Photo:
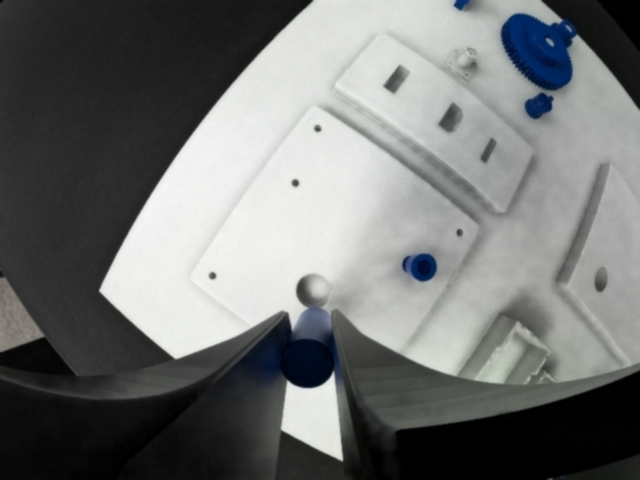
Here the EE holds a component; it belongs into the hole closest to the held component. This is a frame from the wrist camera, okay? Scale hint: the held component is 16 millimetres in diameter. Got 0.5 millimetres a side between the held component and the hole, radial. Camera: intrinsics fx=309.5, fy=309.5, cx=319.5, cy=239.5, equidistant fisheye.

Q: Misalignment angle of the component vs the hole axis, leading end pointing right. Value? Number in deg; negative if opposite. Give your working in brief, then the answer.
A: Leading end at [315, 324]
30 mm back along its center line: [310, 345]
If it were straight, that would be at [315, 346]
The difference has a component of 5.0 px left
At about 2.87 px/mm, that's 5.0 / 2.87 = 1.7 mm
Its back end leans asin(1.7 / 30) = 3° that way, so its leading end points right
=> +3
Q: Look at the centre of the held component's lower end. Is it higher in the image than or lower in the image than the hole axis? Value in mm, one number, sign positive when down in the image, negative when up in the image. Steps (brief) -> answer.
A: Leading end at [315, 324], hole at [314, 290]
Gap along the axis ≈ 13.8 mm
Pushed straight in, it lands at [315, 317]
Its miss has a component of 26.2 px down in the image
Scale that way ≈ 2.01 px/mm
Offset = 26.2 / 2.01 = 13.0 mm
=> +13.0
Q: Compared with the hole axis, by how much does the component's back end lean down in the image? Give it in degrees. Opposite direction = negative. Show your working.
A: Leading end at [315, 324]
30 mm back along its center line: [310, 345]
If it were straight, that would be at [315, 346]
The difference has a component of 1.7 px up in the image
At about 2.65 px/mm, that's 1.7 / 2.65 = 0.6 mm
Its back end leans asin(0.6 / 30) = 1° that way, so its leading end points down in the image
=> -1
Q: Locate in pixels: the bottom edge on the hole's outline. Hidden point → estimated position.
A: [314, 308]
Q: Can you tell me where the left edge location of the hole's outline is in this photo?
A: [296, 290]
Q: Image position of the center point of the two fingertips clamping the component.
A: [308, 319]
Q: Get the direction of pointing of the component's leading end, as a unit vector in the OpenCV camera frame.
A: [0.03, 0.03, 1.00]
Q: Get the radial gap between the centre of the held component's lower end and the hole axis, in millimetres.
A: 13.0 mm
